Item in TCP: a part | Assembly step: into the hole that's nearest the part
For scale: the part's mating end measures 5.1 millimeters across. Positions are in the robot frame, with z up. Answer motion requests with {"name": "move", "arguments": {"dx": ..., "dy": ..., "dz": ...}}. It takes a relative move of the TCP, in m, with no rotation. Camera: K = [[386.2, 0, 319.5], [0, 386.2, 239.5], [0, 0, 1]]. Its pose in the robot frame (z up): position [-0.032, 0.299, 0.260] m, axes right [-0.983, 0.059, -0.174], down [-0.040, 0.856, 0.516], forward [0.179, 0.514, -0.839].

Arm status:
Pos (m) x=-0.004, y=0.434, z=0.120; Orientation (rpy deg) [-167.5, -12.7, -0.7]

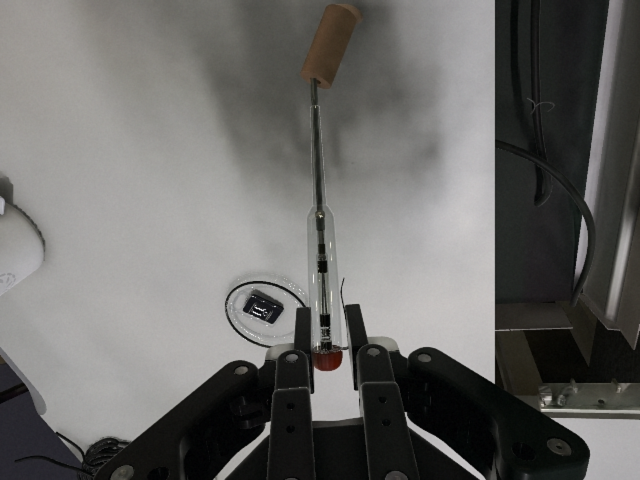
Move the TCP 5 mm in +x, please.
{"name": "move", "arguments": {"dx": 0.005, "dy": 0.000, "dz": 0.000}}
